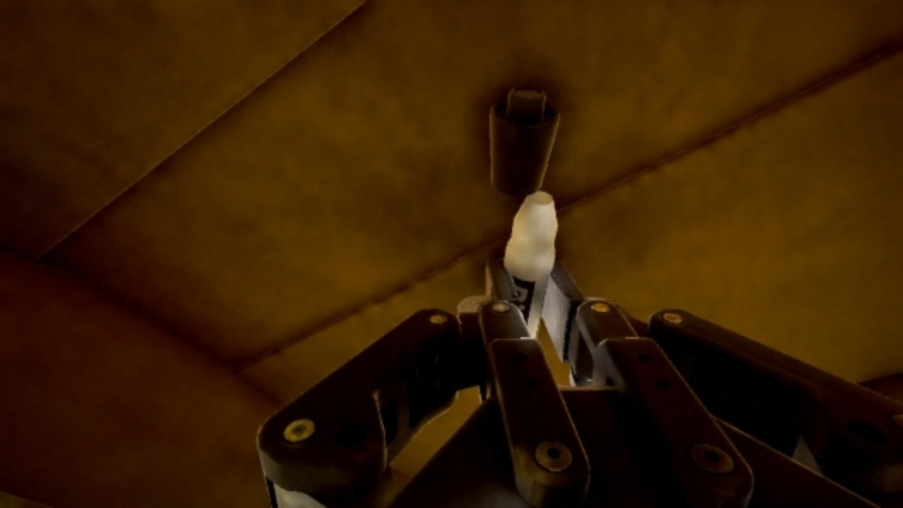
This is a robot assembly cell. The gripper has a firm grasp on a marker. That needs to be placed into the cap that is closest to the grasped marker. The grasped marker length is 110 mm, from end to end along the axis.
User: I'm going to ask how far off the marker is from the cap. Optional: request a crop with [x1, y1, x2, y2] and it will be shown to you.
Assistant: [440, 120, 640, 320]
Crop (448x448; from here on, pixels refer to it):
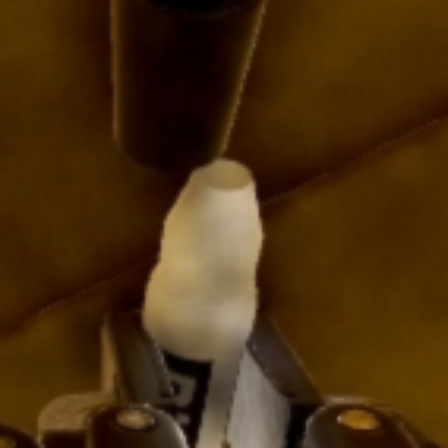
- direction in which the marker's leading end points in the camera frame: [0.02, -0.75, -0.66]
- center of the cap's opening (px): (169, 140)
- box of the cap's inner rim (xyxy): [116, 113, 223, 169]
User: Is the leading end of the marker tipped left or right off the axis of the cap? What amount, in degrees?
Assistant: 0°
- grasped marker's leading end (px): (223, 174)
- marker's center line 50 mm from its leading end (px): (180, 413)
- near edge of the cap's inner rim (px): (164, 168)
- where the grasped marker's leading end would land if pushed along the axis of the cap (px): (229, 142)
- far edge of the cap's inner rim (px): (174, 113)
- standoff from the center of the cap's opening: 5.3 mm
